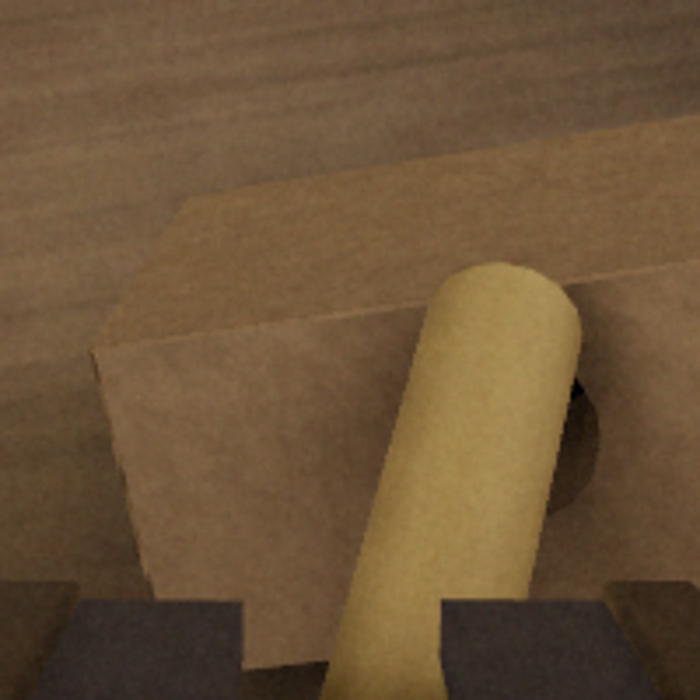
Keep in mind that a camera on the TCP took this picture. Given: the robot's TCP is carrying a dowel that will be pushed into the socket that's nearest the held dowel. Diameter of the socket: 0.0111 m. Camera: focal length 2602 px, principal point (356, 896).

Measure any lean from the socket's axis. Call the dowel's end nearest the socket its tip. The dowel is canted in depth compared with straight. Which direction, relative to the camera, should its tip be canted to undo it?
Away from the camera
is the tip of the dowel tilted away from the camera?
no
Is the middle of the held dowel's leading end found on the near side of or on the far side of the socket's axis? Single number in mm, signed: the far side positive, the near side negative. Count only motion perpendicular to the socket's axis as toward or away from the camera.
-7.9
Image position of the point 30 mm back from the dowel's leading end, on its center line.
(417, 681)
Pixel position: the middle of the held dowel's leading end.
(504, 324)
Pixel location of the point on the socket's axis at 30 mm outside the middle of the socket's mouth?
(461, 650)
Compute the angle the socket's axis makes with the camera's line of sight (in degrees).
22°
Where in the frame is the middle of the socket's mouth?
(509, 439)
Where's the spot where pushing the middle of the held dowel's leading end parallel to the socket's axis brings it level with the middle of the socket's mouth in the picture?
(508, 310)
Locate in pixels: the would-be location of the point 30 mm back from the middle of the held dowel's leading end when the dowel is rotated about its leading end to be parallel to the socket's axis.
(453, 523)
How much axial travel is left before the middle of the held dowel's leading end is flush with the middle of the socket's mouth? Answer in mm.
2.6 mm
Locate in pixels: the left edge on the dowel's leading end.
(427, 306)
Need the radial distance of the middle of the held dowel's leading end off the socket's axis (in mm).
8.2 mm
